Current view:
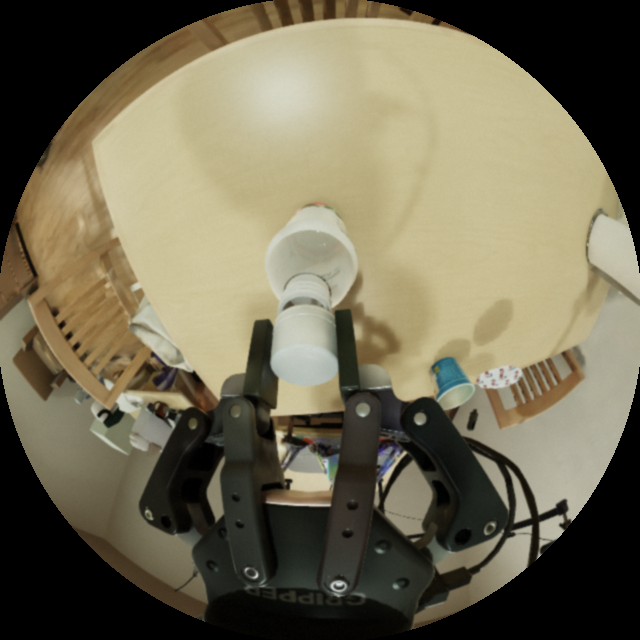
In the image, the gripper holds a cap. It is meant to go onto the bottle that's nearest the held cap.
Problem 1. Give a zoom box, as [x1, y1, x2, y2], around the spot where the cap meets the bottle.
[250, 270, 360, 380]
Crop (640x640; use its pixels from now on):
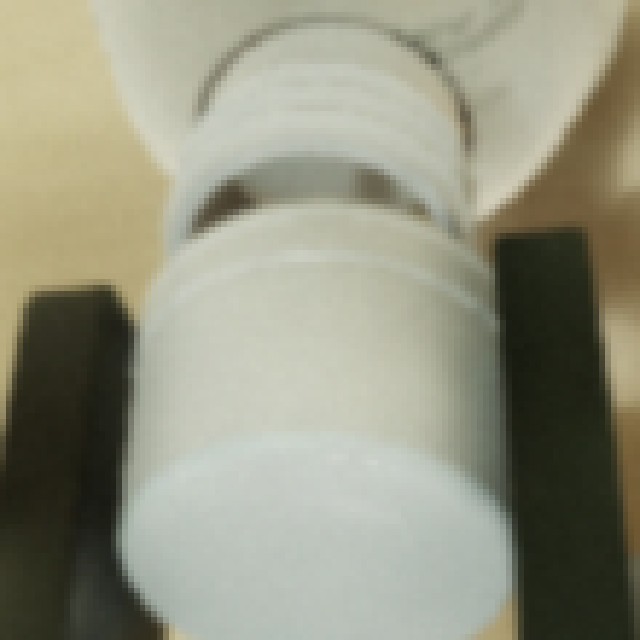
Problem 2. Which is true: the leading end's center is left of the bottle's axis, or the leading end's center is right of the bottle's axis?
right
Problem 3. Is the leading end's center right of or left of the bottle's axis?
right
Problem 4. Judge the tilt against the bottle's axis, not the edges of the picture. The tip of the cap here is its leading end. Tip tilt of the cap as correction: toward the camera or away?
As correction, the tip should be tilted 5.8° away from the camera.
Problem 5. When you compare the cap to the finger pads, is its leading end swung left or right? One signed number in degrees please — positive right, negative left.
-0.1
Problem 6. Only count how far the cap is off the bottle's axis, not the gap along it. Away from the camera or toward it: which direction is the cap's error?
Away from the camera.
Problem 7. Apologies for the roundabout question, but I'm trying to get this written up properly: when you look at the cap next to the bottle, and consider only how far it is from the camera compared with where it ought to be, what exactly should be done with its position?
Move it closer to the camera
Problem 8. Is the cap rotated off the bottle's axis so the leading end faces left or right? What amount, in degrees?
1.4° left
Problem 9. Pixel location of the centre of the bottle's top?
(315, 268)
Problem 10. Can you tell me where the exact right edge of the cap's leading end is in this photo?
(524, 368)
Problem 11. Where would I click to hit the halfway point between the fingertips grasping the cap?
(325, 328)
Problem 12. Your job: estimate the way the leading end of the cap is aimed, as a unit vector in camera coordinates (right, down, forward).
[0.01, -0.67, 0.74]
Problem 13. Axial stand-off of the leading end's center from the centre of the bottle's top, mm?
2.1 mm
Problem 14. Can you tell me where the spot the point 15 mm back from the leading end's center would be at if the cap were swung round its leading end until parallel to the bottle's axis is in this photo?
(320, 474)
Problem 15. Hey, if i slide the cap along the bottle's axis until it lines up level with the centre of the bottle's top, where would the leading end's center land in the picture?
(334, 335)
